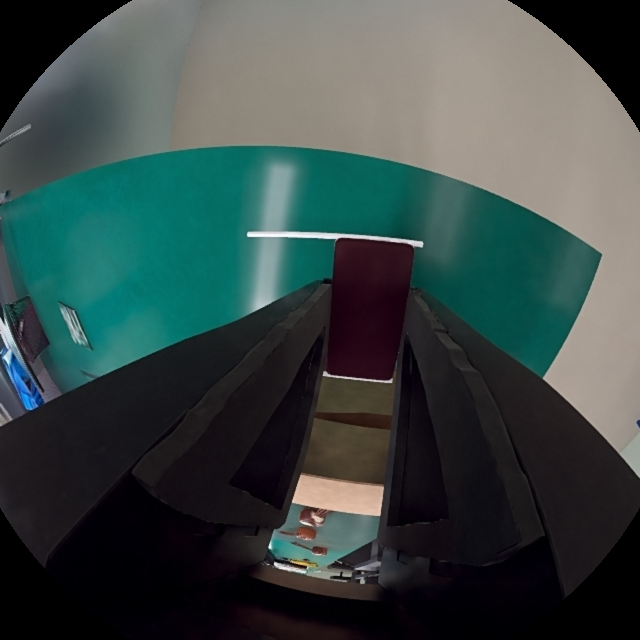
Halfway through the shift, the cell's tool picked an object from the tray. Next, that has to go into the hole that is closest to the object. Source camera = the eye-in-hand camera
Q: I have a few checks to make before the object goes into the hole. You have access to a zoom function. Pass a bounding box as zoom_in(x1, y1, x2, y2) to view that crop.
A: zoom_in(120, 190, 450, 520)
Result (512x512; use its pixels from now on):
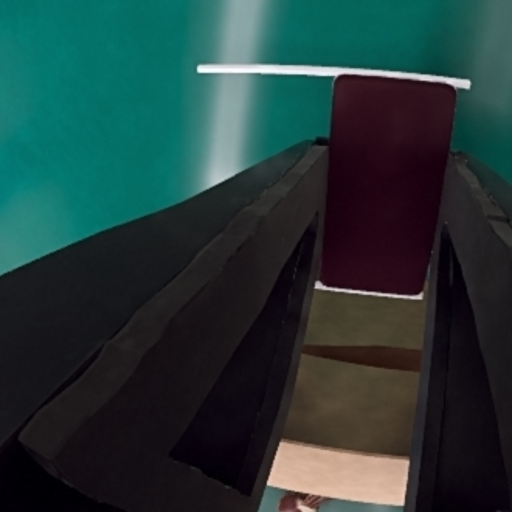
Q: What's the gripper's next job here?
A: Tilt the object's tail end 12° nearer to the camera, pivoting on its leading end. Move the object 15.9 mm to the right and 10.9 mm further from the camera. Then guide it straight in.
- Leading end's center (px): (314, 288)
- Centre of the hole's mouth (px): (373, 355)
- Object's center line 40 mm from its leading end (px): (329, 89)
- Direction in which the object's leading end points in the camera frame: [-0.06, 0.96, 0.29]
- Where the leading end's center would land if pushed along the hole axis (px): (310, 379)
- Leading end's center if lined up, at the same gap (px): (390, 264)
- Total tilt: 12°
